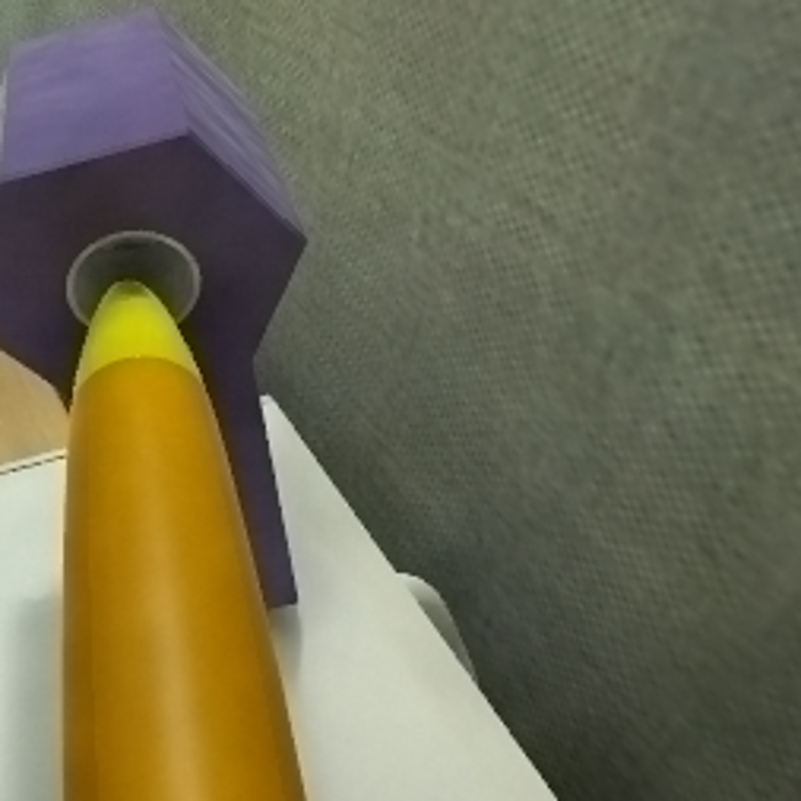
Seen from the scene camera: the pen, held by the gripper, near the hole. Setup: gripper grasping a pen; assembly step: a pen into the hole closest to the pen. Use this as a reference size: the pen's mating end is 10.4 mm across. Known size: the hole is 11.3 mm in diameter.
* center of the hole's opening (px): (133, 287)
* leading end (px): (127, 298)
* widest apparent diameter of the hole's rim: 121 px
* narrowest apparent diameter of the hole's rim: 97 px
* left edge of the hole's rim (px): (73, 294)
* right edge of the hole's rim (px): (194, 279)
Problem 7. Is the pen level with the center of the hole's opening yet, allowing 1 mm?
yes
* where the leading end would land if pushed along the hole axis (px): (127, 292)
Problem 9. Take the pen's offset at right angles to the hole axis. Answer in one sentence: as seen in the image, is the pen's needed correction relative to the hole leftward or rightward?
Its needed correction is rightward.
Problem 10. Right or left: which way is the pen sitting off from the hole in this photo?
left
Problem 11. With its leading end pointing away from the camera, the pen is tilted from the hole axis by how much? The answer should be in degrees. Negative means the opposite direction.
4
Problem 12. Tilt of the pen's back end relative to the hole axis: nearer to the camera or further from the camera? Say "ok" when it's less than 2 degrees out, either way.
nearer
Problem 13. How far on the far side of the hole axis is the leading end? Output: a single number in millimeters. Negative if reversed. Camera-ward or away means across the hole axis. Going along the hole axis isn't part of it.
1
